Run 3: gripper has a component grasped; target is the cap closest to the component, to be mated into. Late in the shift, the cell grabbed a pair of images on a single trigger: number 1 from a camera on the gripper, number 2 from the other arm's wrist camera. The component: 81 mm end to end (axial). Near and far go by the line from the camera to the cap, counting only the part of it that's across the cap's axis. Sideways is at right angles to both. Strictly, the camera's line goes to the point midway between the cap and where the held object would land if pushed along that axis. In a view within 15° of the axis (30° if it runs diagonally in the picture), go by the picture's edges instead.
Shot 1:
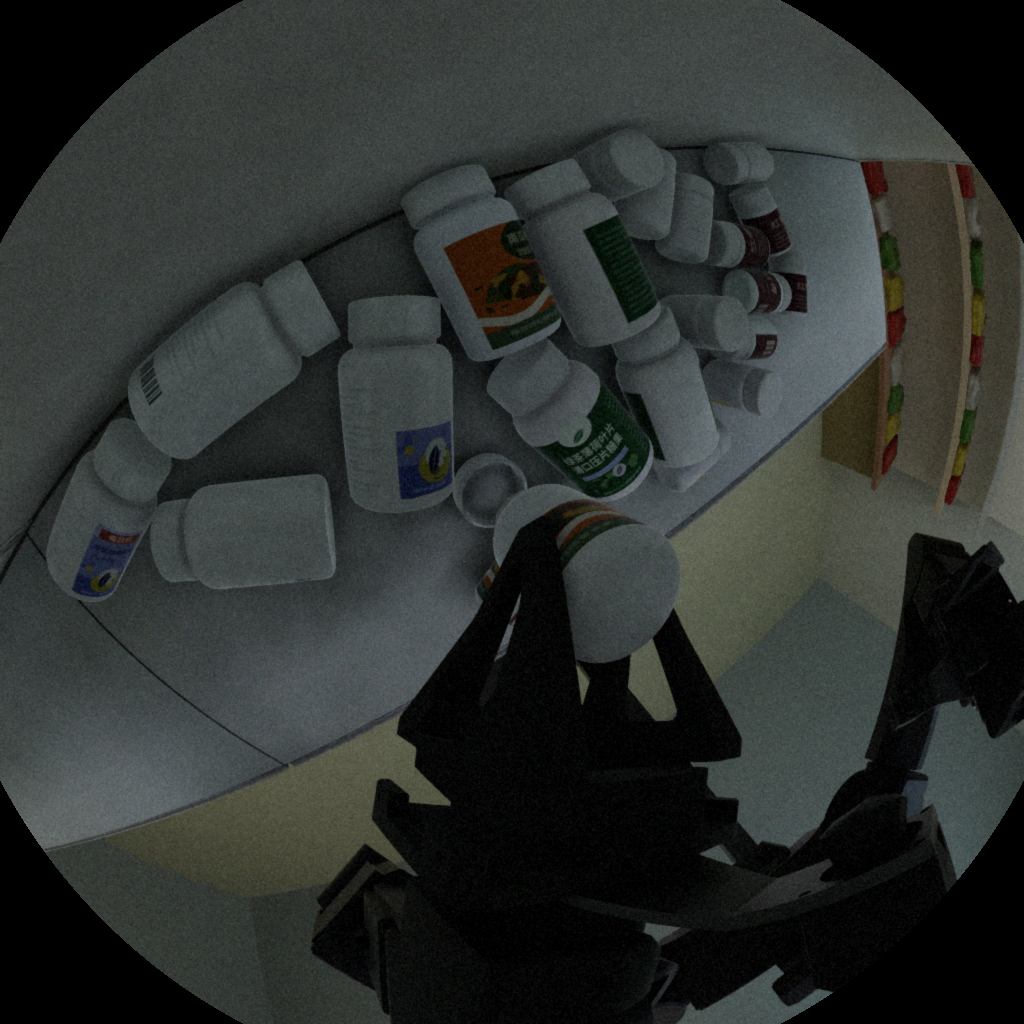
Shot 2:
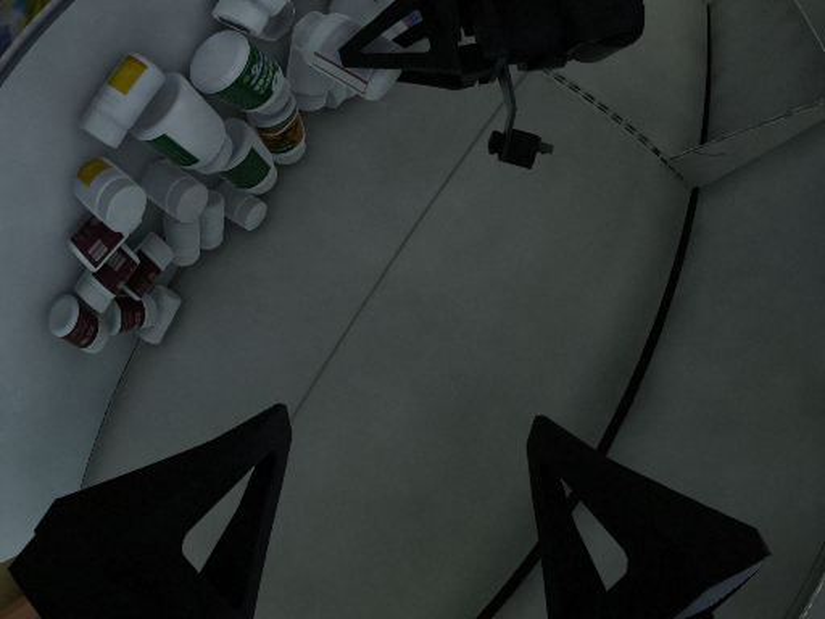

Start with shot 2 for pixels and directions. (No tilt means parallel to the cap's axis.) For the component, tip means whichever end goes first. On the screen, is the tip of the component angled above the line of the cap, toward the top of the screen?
Yes
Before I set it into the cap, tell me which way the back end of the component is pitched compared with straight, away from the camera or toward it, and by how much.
Away from the camera by 6°
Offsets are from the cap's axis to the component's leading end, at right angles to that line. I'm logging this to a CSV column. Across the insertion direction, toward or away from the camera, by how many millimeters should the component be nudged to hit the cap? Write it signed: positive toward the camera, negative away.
-4.8
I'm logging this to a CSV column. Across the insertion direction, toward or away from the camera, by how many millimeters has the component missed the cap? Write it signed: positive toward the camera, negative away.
4.8
